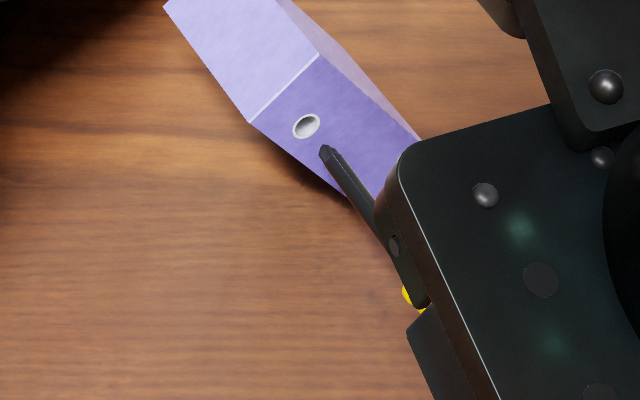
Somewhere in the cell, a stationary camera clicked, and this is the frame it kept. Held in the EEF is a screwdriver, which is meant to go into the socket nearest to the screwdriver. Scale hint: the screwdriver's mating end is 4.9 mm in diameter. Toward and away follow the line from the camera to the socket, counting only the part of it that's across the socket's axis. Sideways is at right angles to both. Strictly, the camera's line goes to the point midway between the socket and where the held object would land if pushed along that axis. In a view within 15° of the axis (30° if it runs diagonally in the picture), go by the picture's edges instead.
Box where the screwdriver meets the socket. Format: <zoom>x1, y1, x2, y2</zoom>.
<zoom>250, 70, 420, 240</zoom>
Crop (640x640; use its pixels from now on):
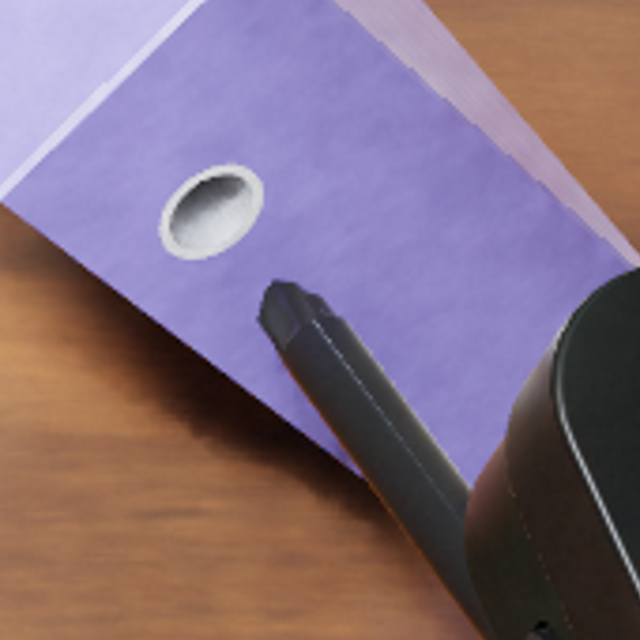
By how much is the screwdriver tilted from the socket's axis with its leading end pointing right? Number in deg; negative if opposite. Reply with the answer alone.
1
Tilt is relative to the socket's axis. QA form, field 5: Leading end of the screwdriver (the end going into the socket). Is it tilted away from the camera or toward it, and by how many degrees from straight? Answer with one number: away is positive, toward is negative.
-2°
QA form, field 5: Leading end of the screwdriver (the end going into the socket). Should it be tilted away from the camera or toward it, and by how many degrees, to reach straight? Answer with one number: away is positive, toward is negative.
2°
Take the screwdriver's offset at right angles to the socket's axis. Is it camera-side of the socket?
No.
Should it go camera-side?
Yes.
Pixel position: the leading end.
(273, 286)
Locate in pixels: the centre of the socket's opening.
(211, 212)
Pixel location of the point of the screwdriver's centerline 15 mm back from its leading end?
(385, 439)
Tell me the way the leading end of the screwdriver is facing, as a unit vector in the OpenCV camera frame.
[-0.46, -0.65, 0.61]
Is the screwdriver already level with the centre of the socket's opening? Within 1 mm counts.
no
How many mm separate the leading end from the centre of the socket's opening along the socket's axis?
3.6 mm
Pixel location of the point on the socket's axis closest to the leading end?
(238, 246)
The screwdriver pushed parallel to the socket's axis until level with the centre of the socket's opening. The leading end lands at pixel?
(247, 252)
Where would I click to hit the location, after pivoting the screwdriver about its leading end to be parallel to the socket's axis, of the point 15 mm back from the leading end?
(387, 432)
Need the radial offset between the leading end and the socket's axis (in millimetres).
5.1 mm
